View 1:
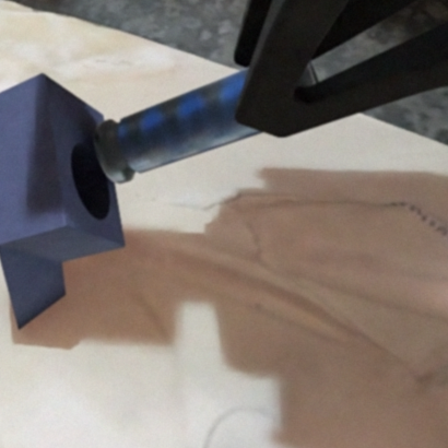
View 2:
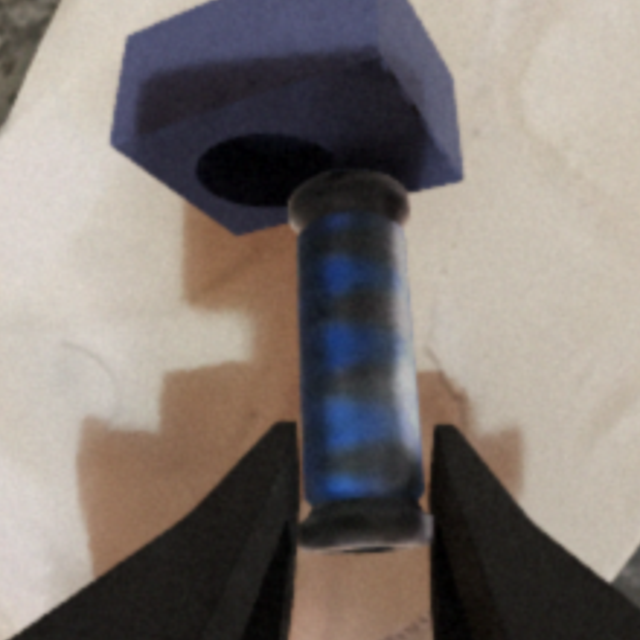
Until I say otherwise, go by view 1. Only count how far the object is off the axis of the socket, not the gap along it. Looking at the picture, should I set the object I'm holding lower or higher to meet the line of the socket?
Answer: lower

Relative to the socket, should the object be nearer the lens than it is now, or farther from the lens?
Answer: Nearer

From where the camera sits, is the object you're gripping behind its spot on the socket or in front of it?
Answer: Behind
